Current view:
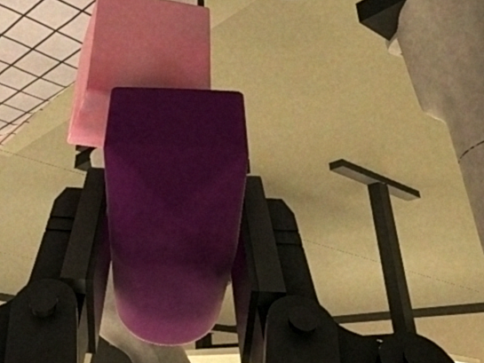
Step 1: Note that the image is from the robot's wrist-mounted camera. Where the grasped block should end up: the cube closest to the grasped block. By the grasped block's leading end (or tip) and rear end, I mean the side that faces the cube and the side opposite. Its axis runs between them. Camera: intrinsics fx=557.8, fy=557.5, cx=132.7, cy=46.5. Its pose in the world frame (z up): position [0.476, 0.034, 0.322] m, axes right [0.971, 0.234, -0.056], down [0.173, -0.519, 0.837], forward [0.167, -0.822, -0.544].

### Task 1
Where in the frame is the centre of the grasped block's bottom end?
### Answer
[172, 163]
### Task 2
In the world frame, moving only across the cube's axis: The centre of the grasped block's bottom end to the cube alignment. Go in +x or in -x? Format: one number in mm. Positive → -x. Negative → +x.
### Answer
+10.7
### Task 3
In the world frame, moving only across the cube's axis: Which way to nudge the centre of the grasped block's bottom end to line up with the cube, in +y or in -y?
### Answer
-y
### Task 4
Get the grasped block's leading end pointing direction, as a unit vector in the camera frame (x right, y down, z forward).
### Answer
[0.08, -0.70, 0.71]
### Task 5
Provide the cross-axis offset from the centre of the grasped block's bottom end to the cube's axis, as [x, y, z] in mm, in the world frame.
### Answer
[-10.7, -2.6, 0.0]
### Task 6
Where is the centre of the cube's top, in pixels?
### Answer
[133, 129]
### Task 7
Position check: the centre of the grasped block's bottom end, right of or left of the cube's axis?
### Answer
Right
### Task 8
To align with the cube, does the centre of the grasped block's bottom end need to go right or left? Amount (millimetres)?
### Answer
11.0 mm left
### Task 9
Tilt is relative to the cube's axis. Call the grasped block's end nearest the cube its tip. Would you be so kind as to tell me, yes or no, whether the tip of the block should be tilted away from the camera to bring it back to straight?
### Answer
No
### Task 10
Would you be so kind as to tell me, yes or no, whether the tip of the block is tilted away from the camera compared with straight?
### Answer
Yes
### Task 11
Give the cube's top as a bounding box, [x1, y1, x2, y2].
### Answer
[65, 90, 213, 159]
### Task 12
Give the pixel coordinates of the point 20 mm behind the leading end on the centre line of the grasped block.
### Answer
[170, 232]
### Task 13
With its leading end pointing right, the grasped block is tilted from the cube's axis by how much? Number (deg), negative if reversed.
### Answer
+1
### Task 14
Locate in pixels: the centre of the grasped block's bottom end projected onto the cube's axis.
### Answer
[132, 161]
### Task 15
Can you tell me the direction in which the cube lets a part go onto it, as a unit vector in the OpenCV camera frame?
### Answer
[0.06, -0.84, 0.54]
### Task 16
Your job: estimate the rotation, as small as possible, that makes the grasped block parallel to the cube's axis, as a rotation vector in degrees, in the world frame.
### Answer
[12, 4, 0]
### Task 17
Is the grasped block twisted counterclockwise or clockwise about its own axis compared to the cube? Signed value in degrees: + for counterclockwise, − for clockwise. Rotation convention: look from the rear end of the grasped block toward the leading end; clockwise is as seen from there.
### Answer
+15
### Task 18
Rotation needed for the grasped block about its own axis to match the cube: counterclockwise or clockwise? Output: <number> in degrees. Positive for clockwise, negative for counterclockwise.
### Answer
+15
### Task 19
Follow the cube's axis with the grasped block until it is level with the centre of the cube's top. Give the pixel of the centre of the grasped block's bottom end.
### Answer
[172, 131]
